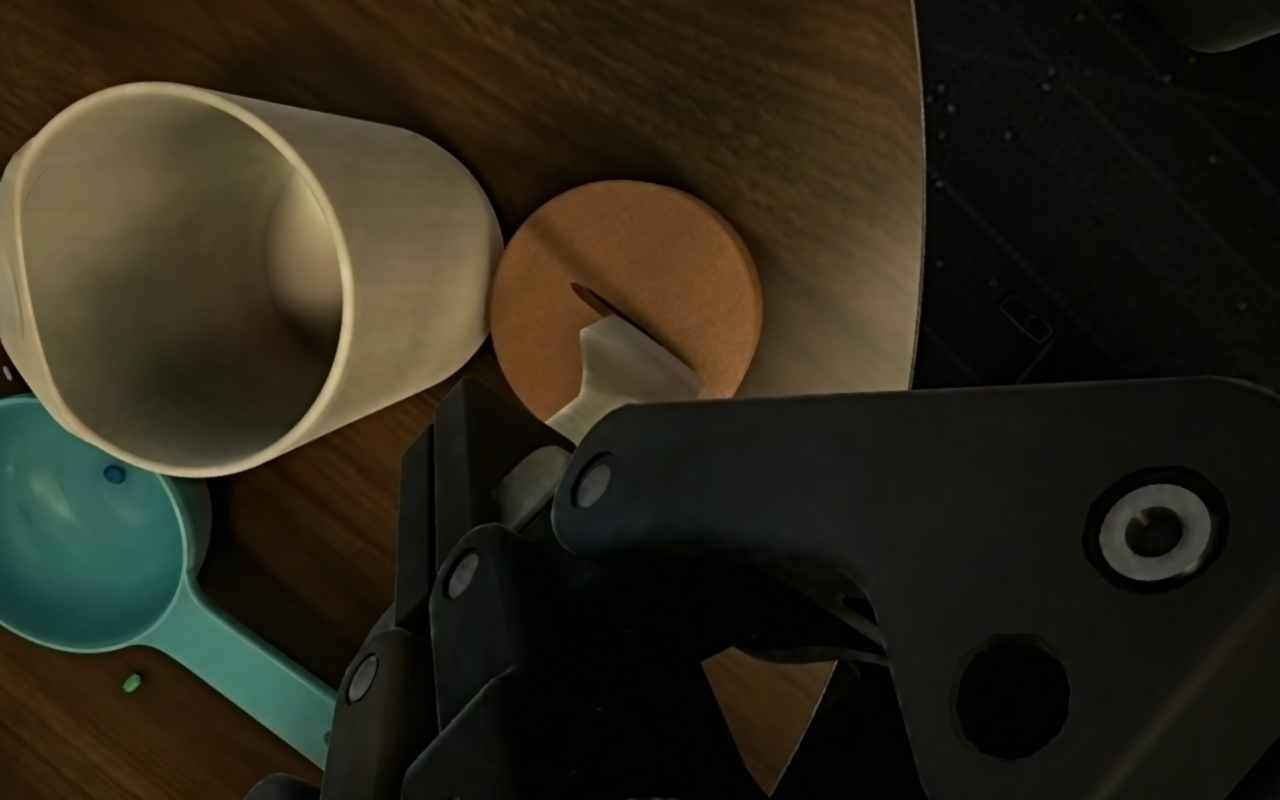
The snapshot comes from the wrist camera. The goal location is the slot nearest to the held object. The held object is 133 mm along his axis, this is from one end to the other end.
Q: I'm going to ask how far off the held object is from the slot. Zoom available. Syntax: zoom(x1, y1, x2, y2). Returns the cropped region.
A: zoom(530, 180, 890, 540)
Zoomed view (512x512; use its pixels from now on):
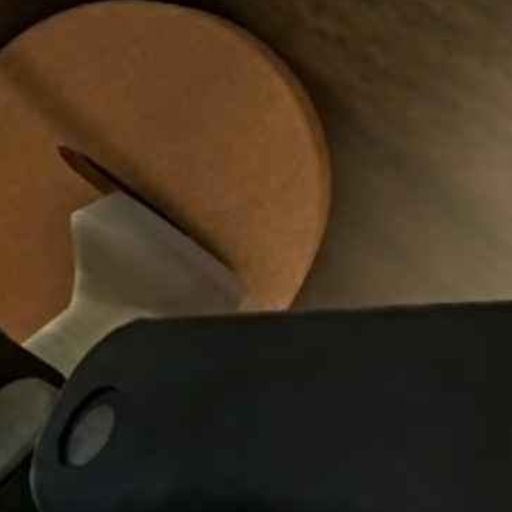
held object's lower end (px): (182, 243)
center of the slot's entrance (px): (126, 198)
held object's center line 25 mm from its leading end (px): (156, 267)
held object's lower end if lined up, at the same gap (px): (120, 201)
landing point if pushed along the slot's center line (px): (187, 239)

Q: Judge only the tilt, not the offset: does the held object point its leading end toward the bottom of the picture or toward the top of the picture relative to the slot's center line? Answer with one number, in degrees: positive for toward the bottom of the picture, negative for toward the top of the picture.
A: -0.8

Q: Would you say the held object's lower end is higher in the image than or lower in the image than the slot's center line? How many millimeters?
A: 7 mm lower

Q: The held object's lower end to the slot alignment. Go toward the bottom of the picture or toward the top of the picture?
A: up

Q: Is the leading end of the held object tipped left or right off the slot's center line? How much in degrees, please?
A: 0.7 degrees right
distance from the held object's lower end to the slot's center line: 14 mm
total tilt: 1.1 degrees
